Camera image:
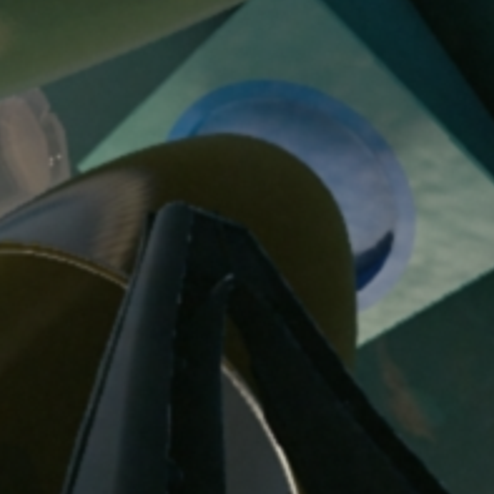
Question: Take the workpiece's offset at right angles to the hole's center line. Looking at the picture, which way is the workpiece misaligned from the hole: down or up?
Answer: Up
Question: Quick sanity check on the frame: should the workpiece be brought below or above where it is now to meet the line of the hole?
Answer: Below
